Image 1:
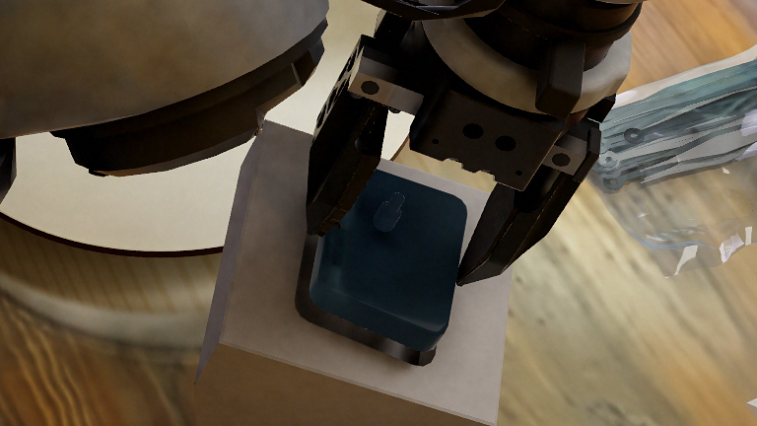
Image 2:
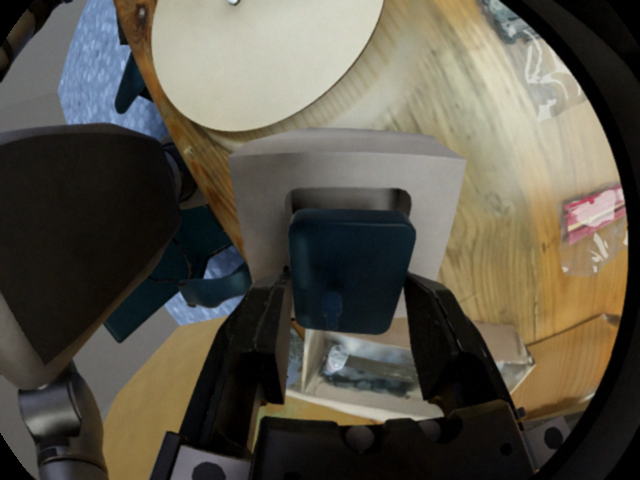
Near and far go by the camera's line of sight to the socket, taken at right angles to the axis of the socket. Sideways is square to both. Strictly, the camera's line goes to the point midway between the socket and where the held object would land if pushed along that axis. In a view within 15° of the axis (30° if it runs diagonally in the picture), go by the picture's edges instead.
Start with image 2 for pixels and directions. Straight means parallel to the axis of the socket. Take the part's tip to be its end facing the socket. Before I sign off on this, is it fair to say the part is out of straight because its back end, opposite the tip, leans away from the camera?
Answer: No
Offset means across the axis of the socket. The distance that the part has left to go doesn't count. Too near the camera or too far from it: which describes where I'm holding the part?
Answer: Too far from it.
